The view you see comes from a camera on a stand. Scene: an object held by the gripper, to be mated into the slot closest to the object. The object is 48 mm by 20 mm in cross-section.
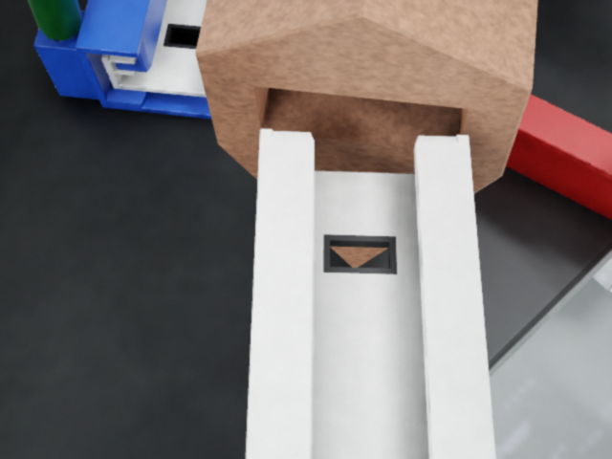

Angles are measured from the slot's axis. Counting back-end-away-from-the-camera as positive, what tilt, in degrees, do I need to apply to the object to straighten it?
7 degrees

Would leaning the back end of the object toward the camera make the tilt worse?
Yes
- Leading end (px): (361, 155)
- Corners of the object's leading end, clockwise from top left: (259, 127), (468, 133), (454, 180), (260, 174)

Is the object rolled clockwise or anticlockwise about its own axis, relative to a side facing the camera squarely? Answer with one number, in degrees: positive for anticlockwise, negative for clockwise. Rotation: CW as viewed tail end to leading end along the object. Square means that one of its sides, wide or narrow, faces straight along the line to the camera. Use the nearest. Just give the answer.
-5

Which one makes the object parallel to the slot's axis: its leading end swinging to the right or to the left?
Right

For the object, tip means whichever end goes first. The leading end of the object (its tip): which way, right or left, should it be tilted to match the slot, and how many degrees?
Right, 7°

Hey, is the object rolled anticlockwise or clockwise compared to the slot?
Clockwise

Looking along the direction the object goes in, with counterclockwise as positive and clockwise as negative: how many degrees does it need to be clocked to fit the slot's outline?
3°
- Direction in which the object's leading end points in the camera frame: [0.01, -0.87, 0.49]
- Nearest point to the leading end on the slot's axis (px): (354, 154)
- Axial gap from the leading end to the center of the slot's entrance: 9.3 mm
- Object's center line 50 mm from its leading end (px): (364, 350)
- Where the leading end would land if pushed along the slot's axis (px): (365, 121)
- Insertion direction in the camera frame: [0.14, -0.91, 0.38]
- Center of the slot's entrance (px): (359, 120)
